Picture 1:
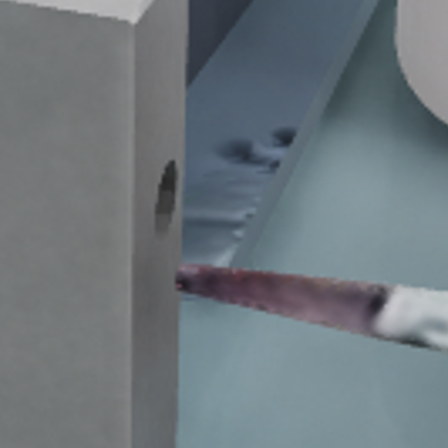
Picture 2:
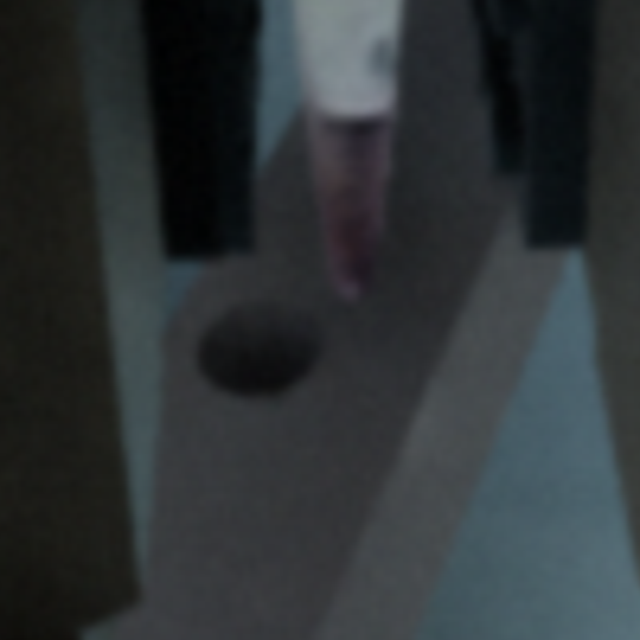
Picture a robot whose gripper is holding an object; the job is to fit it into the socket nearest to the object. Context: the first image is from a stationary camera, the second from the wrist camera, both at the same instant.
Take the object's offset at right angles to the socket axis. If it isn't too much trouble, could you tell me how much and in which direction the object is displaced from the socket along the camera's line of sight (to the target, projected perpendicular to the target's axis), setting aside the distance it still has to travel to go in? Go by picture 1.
2.5 mm toward the camera
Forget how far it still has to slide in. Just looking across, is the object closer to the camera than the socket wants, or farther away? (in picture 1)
closer
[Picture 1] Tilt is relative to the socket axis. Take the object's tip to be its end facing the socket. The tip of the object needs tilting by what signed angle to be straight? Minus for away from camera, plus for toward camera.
+10°
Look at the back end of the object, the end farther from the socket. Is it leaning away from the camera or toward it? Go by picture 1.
Toward it
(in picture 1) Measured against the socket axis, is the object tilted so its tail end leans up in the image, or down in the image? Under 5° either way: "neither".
neither
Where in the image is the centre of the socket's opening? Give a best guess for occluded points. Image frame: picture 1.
x=166, y=202
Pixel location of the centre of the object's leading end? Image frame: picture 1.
x=181, y=276
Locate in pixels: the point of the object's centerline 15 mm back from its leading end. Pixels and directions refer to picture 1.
x=299, y=297
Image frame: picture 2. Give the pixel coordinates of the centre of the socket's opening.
x=260, y=346
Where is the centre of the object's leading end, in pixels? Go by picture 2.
x=352, y=281
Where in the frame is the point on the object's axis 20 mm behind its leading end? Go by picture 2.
x=349, y=138
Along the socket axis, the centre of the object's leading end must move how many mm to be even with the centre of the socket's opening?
3.5 mm
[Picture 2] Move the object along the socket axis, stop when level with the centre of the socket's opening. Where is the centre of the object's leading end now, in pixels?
x=357, y=308
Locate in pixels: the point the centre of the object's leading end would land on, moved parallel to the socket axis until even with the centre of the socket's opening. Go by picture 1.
x=151, y=272
